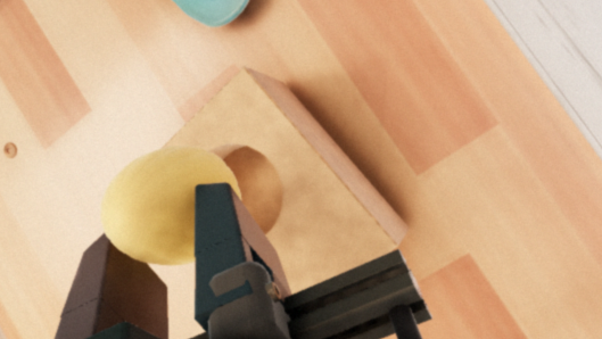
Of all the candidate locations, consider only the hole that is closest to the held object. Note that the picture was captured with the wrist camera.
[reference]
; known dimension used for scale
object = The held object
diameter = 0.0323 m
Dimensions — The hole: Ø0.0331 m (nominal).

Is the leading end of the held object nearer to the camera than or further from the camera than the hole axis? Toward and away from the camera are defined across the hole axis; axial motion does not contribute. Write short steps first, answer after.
Leading end at [185, 203], hole at [232, 195]
Gap along the axis ≈ 32.0 mm
Pushed straight in, it lands at [223, 197]
Its miss has a component of 8.9 px further from the camera
Scale that way ≈ 2.92 px/mm
Offset = 8.9 / 2.92 = 3.0 mm
=> further
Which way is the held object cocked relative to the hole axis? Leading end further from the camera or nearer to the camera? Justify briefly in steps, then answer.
Leading end at [185, 203]
30 mm back along its center line: [143, 211]
If it were straight, that would be at [137, 212]
The difference has a component of 6.2 px nearer to the camera
At about 3.77 px/mm, that's 6.2 / 3.77 = 1.6 mm
Its rear end leans asin(1.6 / 30) = 3° that way, so its leading end points further from the camera
=> further
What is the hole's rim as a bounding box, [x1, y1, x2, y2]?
[185, 144, 282, 246]
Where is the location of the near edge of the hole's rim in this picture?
[282, 186]
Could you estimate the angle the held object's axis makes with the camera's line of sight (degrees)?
20
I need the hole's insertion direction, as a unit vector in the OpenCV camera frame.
[0.37, -0.10, 0.92]
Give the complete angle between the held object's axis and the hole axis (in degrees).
3
